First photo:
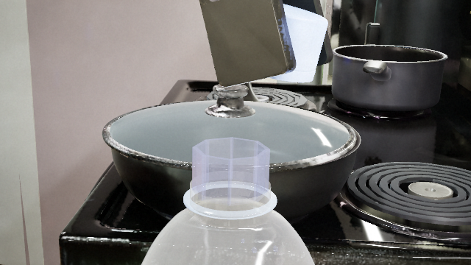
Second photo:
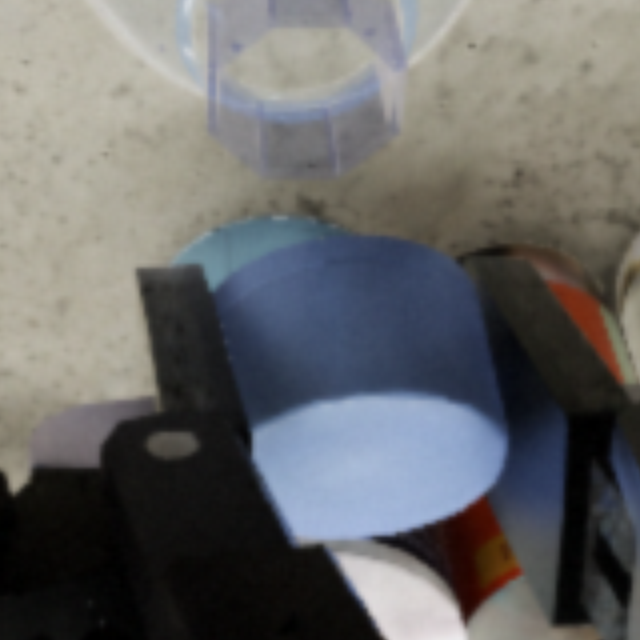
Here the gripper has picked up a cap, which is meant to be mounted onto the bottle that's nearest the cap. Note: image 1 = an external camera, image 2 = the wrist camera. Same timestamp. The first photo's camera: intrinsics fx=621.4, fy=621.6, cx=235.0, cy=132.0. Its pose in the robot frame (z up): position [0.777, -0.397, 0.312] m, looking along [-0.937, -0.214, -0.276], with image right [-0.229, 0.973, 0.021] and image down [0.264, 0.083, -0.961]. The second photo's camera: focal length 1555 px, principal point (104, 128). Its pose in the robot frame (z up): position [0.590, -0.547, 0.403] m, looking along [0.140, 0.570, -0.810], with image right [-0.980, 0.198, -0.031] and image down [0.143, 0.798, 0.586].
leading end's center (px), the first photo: (265, 67)
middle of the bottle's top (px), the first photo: (231, 148)
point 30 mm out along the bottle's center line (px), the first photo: (233, 54)
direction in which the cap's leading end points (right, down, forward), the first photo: [-0.24, 0.93, 0.30]
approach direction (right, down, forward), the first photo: [-0.02, 0.96, 0.28]
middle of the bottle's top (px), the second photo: (305, 101)
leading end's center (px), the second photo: (337, 319)
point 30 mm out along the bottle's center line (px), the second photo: (327, 269)
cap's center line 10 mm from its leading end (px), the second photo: (350, 399)
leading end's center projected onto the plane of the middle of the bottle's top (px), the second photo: (317, 168)
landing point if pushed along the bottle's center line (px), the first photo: (262, 150)
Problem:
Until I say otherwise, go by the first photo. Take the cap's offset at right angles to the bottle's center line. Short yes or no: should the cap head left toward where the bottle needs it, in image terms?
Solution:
Yes
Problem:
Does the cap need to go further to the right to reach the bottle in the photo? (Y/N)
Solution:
N
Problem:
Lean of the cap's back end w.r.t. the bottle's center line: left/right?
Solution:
right
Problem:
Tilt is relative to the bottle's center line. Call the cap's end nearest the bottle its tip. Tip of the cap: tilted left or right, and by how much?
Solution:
Left by 13°
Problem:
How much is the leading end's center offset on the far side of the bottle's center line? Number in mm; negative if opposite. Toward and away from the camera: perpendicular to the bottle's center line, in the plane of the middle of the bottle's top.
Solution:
-1.9
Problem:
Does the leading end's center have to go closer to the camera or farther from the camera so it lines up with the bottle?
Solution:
farther
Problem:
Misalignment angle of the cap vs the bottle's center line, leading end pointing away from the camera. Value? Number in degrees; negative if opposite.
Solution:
1
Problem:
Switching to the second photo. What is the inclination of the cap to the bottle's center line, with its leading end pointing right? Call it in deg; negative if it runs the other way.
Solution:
-1
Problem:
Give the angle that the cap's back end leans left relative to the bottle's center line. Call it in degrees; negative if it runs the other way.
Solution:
-1
